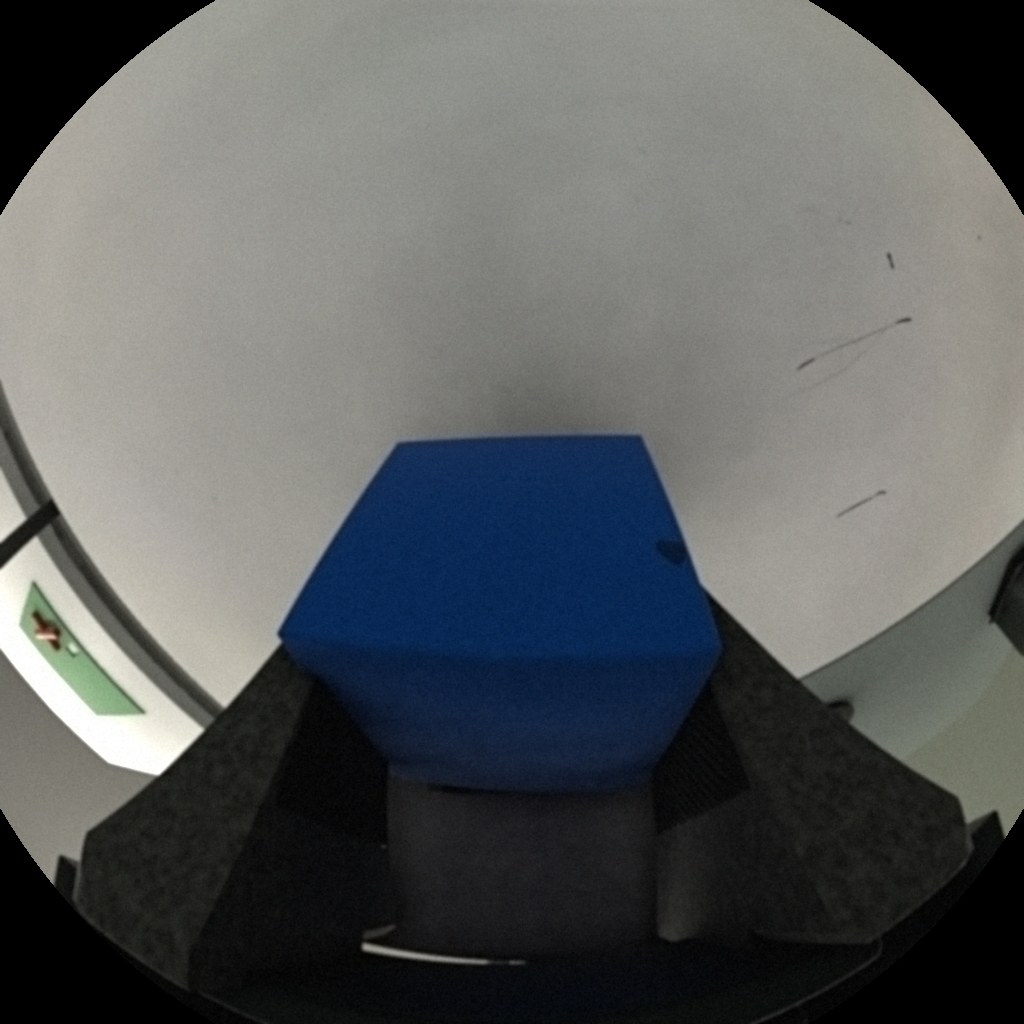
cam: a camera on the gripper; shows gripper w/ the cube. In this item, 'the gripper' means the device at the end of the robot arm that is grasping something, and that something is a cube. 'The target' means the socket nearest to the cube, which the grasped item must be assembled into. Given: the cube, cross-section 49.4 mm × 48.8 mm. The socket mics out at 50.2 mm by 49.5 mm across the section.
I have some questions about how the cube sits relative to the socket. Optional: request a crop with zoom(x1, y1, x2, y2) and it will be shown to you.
zoom(280, 360, 860, 940)
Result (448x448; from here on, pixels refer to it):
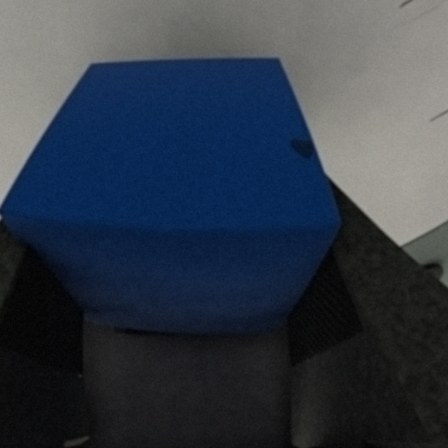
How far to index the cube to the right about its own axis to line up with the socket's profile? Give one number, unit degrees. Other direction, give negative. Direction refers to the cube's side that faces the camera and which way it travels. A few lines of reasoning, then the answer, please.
Across its leading end, its midline runs from [107, 248] to [270, 253]
Matched to the socket, that would run from [106, 253] to [269, 248]
So it's rolled about 4° to the left
Answer: 4
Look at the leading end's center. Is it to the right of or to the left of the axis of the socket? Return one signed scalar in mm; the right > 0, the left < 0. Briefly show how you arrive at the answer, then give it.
Leading end at [187, 253], socket at [195, 268]
Gap along the axis ≈ 16.1 mm
Pushed straight in, it lands at [190, 281]
Its miss has a component of 6.2 px to the left
Scale that way ≈ 3.0 px/mm
Offset = 6.2 / 3.0 = 2.1 mm
Answer: -2.1
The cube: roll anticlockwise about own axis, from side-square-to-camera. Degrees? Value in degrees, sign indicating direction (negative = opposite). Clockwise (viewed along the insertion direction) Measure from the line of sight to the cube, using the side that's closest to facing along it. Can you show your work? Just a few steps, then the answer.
Across its leading end, its midline runs from [107, 248] to [270, 253]
Square to the camera, that would run from [105, 259] to [268, 241]
So it's rolled about 9° clockwise
Answer: -9
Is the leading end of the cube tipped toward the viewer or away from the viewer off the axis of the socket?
Away
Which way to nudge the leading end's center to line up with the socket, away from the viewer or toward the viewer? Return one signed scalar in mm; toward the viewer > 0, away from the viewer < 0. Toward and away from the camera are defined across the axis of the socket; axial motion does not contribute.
-5.2
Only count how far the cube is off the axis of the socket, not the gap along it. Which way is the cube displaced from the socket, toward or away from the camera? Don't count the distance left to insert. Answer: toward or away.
toward
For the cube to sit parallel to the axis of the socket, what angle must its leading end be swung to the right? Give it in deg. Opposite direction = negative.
0
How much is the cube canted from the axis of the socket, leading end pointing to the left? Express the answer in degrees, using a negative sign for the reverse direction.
0
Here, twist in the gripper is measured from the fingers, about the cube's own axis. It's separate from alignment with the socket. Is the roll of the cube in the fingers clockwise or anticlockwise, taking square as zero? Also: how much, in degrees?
7° clockwise
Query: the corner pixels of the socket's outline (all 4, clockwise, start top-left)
[132, 217], [256, 211], [280, 327], [113, 333]
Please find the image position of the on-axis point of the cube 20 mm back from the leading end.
[182, 213]
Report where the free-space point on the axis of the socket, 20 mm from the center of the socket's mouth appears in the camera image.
[192, 231]
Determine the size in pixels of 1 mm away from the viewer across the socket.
2.4
